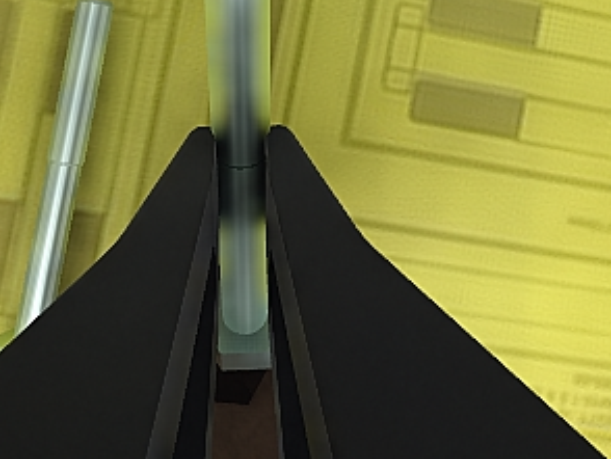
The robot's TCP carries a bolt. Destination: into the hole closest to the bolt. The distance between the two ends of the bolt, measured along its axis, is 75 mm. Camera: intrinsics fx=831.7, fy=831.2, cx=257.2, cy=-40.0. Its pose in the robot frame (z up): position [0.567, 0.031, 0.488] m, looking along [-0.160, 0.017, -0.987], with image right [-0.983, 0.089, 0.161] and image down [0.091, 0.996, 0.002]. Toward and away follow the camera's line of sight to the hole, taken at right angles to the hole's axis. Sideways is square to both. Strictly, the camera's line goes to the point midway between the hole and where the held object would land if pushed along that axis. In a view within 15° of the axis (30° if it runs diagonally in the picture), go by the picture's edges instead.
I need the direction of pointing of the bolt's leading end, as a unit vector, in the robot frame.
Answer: [-0.02, 0.84, -0.54]
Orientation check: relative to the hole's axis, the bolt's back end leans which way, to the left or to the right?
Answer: left
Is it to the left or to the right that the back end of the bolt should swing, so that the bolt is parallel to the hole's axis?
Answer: right
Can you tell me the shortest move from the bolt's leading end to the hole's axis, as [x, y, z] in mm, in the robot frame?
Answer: [3.0, 0.3, 1.6]
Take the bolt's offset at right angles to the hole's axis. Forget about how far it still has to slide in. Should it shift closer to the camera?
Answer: Yes
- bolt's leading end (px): [245, 333]
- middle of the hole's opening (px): [221, 357]
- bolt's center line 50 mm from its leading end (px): [239, 100]
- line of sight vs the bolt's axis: 32 deg
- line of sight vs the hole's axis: 33 deg
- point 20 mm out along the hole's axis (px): [253, 282]
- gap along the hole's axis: 4.2 mm
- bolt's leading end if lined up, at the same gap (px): [228, 342]
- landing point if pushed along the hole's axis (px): [238, 347]
